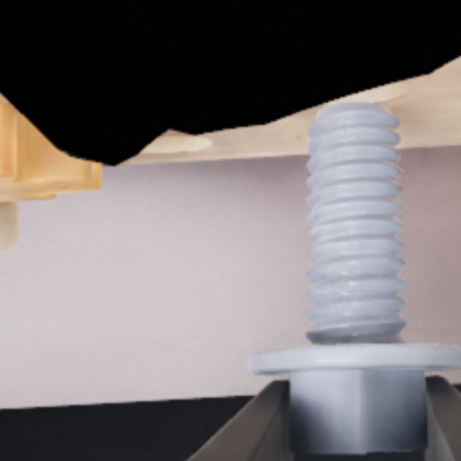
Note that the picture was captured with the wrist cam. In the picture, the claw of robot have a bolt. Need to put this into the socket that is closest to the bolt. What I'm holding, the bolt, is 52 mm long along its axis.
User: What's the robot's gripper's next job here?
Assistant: Swing the bolt's back end 4° to the right and 7° away from the viewer, pivoting on its leading end. Shift the bolt 4 mm toward the viewer. Then push it straight in.
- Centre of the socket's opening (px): x=355, y=92
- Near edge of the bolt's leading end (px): x=355, y=99
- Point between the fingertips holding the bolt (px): x=358, y=413
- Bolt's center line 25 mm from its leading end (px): x=358, y=261
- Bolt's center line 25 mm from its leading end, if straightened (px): x=368, y=262
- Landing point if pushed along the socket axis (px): x=355, y=98
